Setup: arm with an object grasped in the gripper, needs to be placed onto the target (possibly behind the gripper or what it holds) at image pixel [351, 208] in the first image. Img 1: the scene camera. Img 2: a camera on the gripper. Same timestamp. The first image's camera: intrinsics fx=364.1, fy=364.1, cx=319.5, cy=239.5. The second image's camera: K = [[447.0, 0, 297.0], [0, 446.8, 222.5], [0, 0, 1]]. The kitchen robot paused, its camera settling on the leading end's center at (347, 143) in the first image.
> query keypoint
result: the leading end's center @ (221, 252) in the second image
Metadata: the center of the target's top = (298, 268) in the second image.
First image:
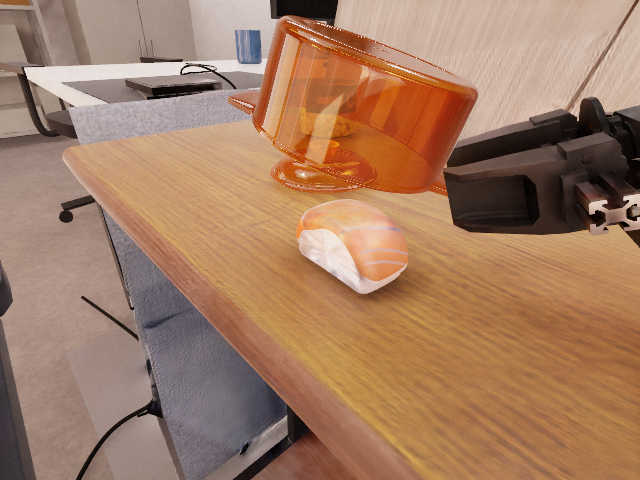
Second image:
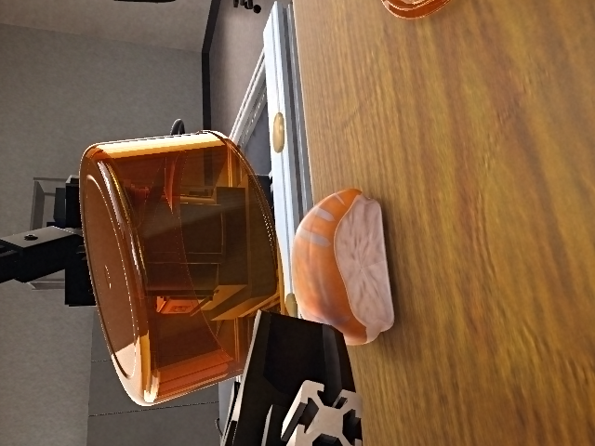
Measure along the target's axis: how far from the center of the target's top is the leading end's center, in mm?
29.0 mm

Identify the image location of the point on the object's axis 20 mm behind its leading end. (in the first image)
(364, 97)

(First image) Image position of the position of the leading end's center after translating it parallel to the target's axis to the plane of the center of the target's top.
(344, 203)

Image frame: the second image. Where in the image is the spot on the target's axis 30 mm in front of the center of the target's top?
(218, 269)

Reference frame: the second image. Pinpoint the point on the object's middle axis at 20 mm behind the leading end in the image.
(165, 264)

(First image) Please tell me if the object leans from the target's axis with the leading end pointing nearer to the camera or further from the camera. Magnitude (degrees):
3 deg further

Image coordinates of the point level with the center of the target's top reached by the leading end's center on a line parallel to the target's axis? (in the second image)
(298, 252)

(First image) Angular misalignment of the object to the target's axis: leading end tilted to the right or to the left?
left

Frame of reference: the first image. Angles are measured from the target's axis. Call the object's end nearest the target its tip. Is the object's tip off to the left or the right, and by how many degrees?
The left, 17°

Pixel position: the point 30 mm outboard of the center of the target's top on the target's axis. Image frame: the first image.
(355, 144)

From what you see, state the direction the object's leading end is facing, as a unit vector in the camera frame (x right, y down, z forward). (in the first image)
[-0.30, 0.79, 0.54]

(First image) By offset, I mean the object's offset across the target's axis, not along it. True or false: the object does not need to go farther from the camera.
True

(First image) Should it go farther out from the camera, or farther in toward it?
Farther in toward the camera, 5.2 mm.

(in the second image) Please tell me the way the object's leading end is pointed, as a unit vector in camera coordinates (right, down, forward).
[0.83, -0.17, 0.53]

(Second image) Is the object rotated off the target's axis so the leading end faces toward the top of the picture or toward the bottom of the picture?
up

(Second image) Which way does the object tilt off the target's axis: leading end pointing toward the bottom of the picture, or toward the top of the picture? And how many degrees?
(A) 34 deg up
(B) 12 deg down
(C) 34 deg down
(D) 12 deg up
D
